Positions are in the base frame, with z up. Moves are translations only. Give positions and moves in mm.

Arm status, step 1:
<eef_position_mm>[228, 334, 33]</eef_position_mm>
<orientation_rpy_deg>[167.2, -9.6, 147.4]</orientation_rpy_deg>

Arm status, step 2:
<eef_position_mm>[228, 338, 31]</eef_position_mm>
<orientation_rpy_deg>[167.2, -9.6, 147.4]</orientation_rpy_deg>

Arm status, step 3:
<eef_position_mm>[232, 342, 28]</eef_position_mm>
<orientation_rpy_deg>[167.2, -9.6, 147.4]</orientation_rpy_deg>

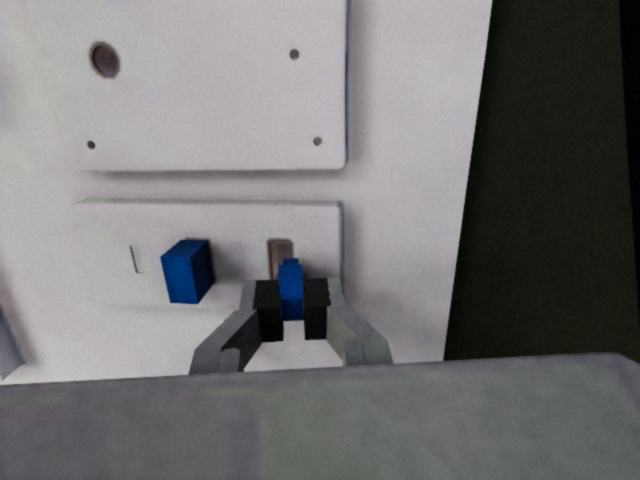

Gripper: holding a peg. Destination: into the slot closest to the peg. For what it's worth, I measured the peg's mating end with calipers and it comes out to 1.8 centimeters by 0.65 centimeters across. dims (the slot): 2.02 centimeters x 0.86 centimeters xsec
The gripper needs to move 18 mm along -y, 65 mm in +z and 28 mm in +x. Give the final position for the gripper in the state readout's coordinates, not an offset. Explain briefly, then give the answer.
Now at [232, 342, 28]
Move by [28, -18, 65]
x: 232 + 28 = 260
y: 342 - 18 = 324
z: 28 + 65 = 93
Answer: [260, 324, 93]
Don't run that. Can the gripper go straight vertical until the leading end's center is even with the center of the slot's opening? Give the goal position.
[232, 342, 26]
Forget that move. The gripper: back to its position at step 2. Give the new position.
[228, 338, 31]
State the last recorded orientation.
[167.2, -9.6, 147.4]
